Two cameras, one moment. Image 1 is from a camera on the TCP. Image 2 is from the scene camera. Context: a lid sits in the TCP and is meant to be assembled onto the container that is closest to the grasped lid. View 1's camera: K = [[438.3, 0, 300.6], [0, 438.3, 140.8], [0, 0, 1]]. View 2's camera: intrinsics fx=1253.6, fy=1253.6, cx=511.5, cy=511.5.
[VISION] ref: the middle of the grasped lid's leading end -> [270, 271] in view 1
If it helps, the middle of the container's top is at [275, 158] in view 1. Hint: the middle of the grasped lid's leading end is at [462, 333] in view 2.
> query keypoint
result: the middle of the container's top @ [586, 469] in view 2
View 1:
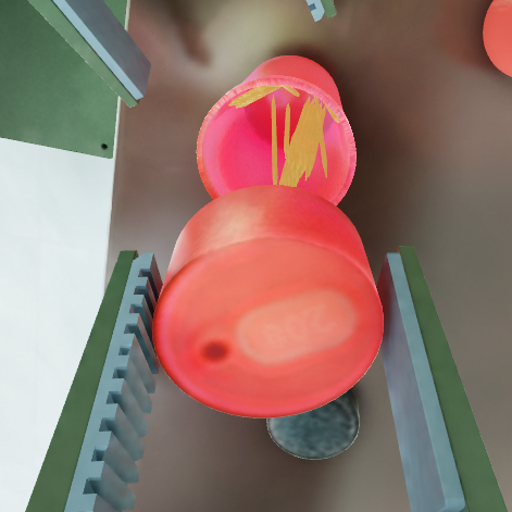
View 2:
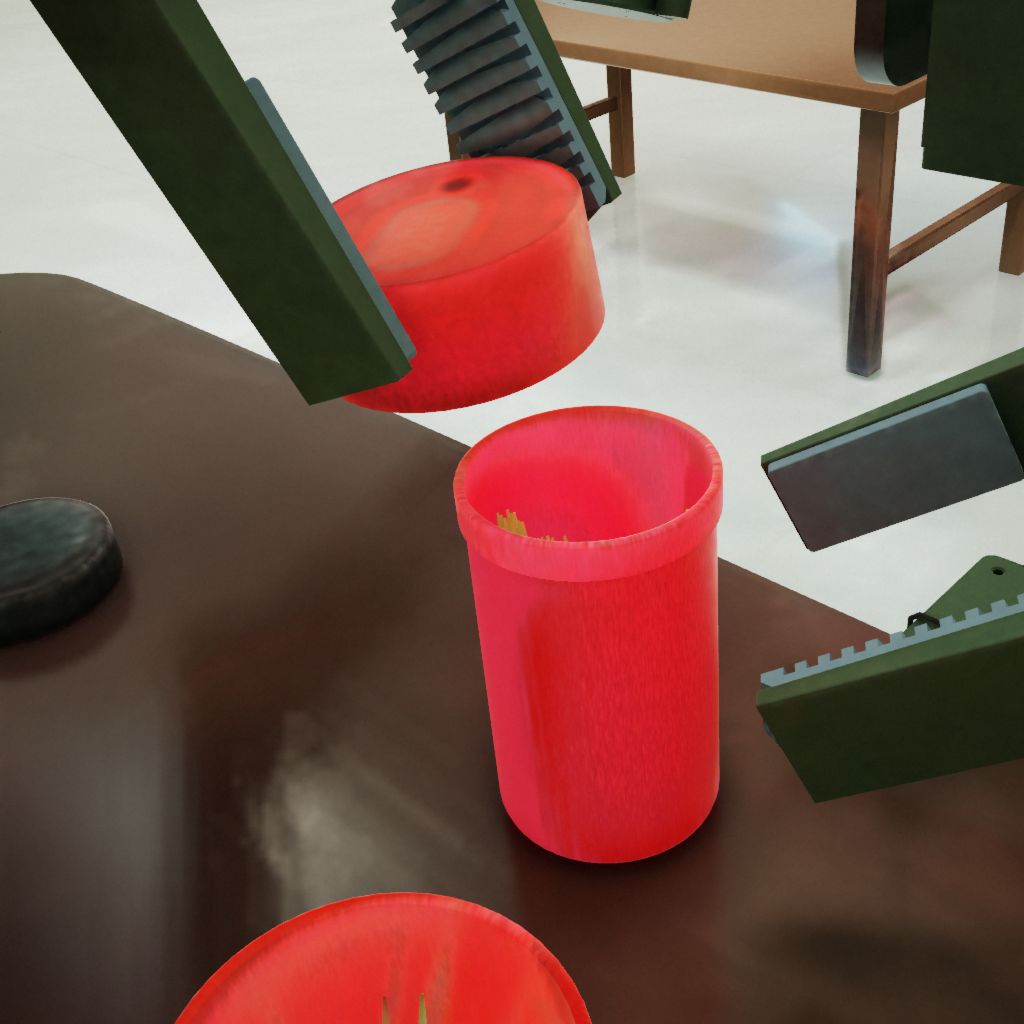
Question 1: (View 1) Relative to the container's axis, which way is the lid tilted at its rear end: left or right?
Right
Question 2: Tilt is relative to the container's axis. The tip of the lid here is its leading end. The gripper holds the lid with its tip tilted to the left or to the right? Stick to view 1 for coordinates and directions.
The tip is tilted to the left.
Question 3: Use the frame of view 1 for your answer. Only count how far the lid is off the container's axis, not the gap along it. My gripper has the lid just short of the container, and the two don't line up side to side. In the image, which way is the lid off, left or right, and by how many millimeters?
Right, 5.1 mm
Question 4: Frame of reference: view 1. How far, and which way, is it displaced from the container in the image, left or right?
5.1 mm right
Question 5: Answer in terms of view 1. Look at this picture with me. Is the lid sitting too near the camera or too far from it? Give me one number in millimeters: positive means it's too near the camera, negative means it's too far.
-23.5 mm
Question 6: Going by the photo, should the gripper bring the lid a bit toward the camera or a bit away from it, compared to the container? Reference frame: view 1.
A bit toward the camera, 23.5 mm.
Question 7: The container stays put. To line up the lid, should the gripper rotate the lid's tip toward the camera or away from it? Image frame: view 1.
Rotate the tip 2° away from the camera.
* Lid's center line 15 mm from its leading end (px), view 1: [270, 312]
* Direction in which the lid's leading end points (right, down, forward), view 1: [-0.07, -0.35, 0.94]
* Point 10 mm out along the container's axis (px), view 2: [583, 420]
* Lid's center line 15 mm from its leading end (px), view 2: [442, 256]
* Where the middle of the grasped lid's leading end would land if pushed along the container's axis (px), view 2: [476, 440]
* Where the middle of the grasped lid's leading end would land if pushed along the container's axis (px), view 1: [277, 231]
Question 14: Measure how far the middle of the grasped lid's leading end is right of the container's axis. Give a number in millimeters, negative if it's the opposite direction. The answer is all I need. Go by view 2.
-19.5
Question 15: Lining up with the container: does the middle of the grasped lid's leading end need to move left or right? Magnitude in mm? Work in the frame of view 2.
19.5 mm right
